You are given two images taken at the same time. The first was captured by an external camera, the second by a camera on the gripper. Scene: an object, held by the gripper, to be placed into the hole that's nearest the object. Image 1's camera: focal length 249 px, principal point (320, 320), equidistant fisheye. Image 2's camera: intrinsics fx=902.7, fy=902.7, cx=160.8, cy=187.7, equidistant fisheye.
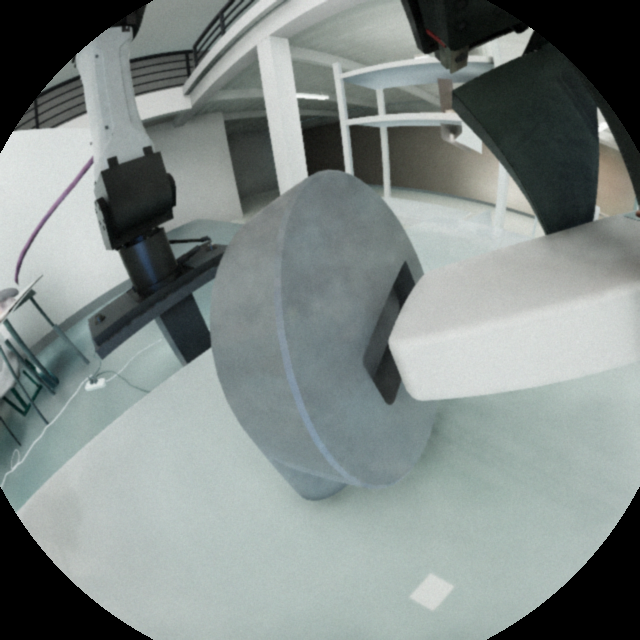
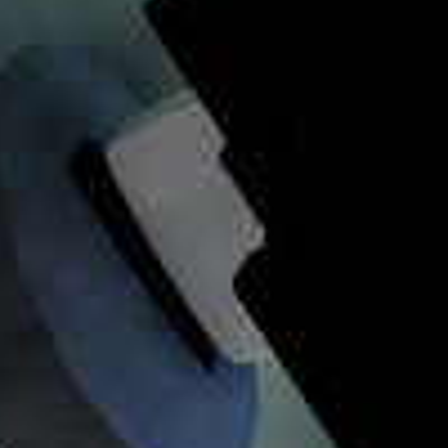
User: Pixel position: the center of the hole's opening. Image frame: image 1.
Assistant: (401, 320)
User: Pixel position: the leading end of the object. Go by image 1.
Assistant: (414, 323)
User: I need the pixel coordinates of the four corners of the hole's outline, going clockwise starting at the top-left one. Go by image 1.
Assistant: (404, 257), (421, 300), (390, 413), (359, 357)
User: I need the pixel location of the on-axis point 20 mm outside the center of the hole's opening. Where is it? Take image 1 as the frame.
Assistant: (461, 307)
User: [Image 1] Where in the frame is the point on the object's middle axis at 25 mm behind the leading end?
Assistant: (491, 305)
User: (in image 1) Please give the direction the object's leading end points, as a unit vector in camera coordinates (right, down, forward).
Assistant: [-0.75, 0.20, 0.63]
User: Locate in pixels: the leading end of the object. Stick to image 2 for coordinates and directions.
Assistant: (169, 248)
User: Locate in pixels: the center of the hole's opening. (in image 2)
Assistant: (149, 255)
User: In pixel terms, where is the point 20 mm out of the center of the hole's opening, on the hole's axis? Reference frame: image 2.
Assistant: (230, 219)
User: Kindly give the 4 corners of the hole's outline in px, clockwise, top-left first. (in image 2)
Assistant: (85, 127), (217, 322), (211, 379), (64, 172)
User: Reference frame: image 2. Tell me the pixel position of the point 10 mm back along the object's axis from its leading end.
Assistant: (209, 230)
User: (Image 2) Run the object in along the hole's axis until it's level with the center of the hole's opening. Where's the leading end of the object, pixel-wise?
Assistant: (152, 255)
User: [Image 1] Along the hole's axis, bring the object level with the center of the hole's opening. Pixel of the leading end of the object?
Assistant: (402, 325)
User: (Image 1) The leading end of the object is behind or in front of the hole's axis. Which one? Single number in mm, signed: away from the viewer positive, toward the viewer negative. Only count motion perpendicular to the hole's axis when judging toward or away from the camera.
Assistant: 0
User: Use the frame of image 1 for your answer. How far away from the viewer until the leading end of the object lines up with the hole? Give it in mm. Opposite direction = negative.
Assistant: 0
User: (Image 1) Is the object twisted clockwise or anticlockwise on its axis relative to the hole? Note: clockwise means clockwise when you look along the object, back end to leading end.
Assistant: clockwise
